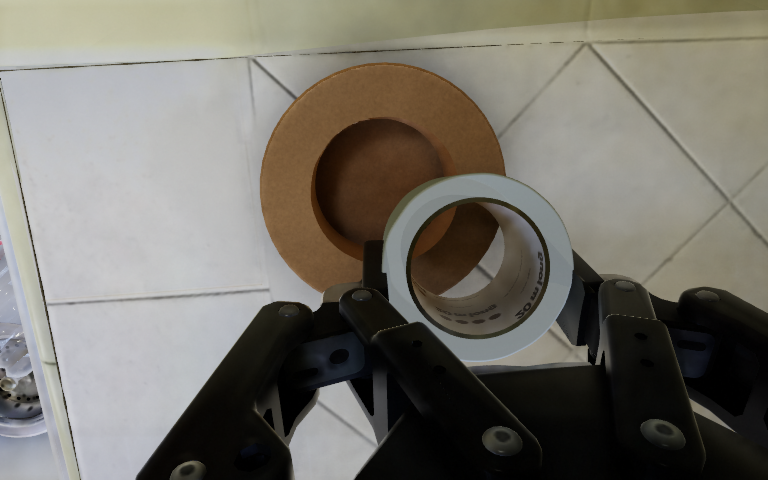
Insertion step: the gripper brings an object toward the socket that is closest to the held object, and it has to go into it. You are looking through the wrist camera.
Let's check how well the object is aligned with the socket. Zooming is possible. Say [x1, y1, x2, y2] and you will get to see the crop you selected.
[270, 40, 680, 450]
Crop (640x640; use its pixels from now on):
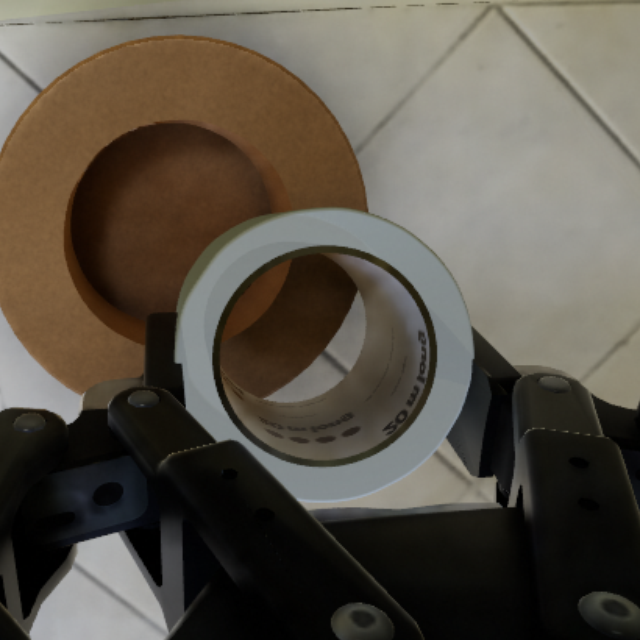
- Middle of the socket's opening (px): [180, 239]
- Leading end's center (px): [287, 326]
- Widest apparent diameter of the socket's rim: 233 px
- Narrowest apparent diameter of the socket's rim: 229 px
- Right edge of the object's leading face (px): [400, 324]
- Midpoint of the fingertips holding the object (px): [293, 341]
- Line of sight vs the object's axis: 11.2 deg
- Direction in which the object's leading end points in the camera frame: [0.00, -0.11, 0.99]

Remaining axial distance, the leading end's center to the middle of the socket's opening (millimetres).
Unclear when looking along the axis: roughly 0 to 16 mm. A side view would help.
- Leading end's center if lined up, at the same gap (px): [182, 242]
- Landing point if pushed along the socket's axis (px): [282, 320]

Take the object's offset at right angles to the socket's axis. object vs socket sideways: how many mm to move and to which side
26.7 mm, left

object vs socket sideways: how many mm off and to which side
26.7 mm, right

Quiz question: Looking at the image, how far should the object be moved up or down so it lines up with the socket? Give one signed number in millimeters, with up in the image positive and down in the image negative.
+21.5 mm

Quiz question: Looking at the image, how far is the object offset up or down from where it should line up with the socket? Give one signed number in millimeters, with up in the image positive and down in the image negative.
-21.5 mm

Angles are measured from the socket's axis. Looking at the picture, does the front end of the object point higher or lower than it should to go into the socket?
lower

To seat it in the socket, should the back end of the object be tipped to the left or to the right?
right

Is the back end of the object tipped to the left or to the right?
left
